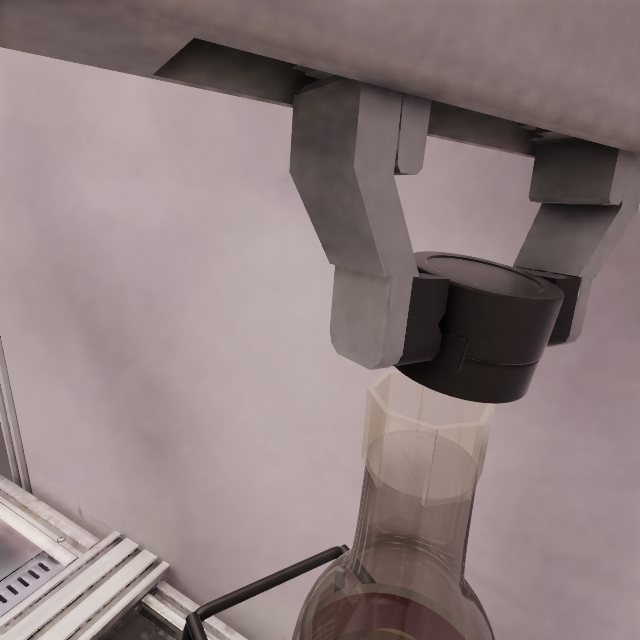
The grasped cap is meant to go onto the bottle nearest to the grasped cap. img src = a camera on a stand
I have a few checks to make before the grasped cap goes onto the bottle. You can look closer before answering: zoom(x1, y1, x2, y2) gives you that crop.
zoom(290, 220, 560, 490)
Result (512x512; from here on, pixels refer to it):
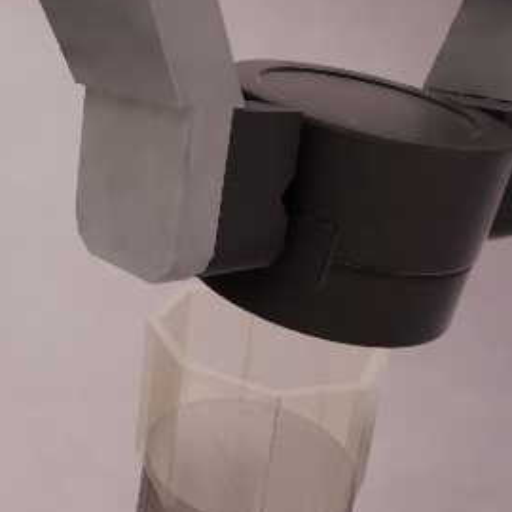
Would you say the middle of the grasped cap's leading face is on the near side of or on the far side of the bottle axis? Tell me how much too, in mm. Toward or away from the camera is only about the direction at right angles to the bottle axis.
4.6 mm to the far side
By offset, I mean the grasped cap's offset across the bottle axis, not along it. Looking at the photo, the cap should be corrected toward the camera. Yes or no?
Yes
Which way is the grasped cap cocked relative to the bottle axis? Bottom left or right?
Left
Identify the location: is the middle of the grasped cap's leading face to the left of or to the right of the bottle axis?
Right
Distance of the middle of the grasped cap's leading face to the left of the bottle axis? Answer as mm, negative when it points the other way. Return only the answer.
-4.3
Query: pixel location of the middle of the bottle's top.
(267, 331)
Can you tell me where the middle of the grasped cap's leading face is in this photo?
(311, 276)
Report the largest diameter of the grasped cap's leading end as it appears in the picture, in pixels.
281
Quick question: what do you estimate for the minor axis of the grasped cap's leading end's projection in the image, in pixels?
105
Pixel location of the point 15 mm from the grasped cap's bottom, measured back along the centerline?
(346, 164)
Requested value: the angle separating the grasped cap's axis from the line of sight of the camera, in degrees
67.4
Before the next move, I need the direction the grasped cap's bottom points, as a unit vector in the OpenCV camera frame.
[-0.17, 0.92, 0.36]
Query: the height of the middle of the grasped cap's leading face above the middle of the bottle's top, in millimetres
6.2
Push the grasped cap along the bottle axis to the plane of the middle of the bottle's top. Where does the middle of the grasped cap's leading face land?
(304, 320)
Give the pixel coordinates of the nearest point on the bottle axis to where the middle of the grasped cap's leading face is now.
(273, 286)
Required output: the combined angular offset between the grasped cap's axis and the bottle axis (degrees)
7.2
